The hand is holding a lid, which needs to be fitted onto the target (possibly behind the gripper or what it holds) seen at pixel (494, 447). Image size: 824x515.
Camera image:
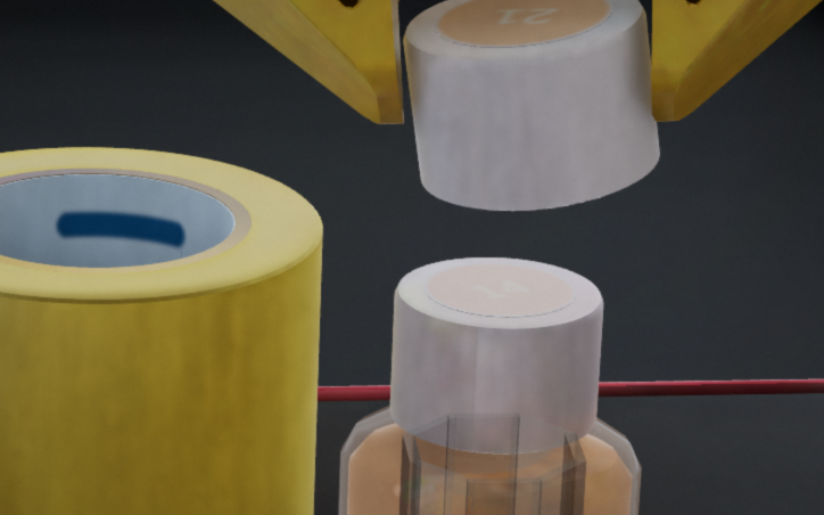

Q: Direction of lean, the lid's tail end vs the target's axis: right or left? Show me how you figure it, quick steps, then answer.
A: Leading end at [540, 167]
10 mm back along its center line: [531, 88]
If it were straight, that would be at [545, 86]
The difference has a component of 13.4 px left
At about 8.55 px/mm, that's 13.4 / 8.55 = 1.6 mm
Its tail end leans asin(1.6 / 10) = 9° that way, so its leading end points right
Answer: Left

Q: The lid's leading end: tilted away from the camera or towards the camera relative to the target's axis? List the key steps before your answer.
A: Leading end at [540, 167]
10 mm back along its center line: [531, 88]
If it were straight, that would be at [545, 86]
The difference has a component of 1.3 px towards the camera
At about 2.47 px/mm, that's 1.3 / 2.47 = 0.5 mm
Its tail end leans asin(0.5 / 10) = 3° that way, so its leading end points away from the camera
Answer: Away

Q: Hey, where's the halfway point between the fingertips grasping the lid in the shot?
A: [529, 101]

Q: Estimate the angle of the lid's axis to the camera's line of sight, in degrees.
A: 69

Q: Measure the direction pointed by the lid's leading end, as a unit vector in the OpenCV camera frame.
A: [0.09, 0.92, 0.38]

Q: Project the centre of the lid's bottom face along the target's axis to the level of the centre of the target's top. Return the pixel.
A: [524, 451]

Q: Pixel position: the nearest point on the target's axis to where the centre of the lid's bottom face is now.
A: [508, 163]

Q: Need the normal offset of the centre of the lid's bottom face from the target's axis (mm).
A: 3.9

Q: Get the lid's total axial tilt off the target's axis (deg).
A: 9
